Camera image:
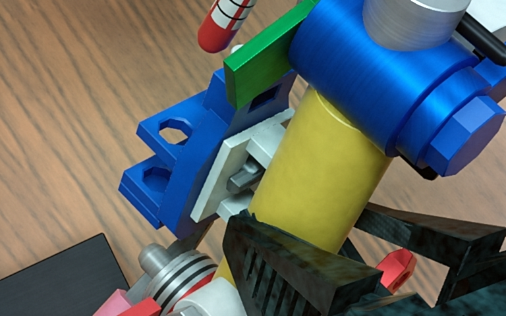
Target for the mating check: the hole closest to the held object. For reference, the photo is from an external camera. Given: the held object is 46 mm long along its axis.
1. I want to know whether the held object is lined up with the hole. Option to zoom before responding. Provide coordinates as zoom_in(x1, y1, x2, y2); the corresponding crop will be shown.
zoom_in(110, 0, 330, 220)
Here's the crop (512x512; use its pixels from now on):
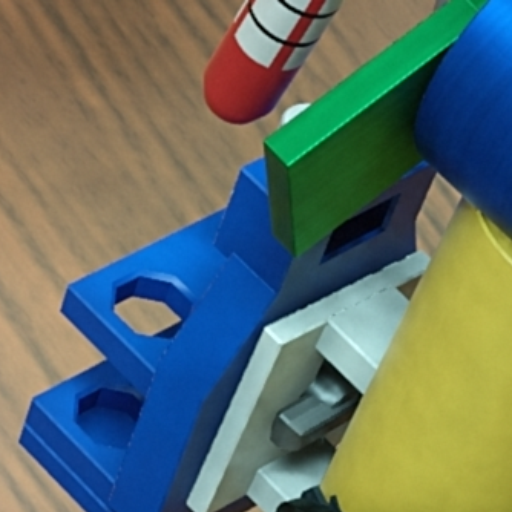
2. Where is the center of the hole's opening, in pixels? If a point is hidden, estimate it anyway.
(154, 304)
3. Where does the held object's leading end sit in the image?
(230, 101)
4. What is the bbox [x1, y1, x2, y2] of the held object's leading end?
[198, 73, 262, 130]
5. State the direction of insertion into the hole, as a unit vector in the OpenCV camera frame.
[-0.29, 0.66, 0.70]
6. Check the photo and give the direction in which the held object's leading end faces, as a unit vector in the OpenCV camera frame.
[-0.40, 0.52, 0.75]
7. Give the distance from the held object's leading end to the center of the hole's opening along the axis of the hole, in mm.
34.1 mm
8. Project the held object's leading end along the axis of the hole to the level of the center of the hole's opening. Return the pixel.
(155, 304)
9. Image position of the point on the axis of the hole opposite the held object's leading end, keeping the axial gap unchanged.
(230, 101)
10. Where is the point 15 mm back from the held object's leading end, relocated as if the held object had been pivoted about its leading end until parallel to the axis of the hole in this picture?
(267, 2)
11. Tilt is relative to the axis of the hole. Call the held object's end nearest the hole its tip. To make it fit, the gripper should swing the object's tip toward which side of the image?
Right
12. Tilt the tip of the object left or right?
Right
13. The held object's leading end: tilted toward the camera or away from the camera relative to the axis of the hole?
away
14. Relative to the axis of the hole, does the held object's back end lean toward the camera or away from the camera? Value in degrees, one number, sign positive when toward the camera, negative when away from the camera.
+6.2
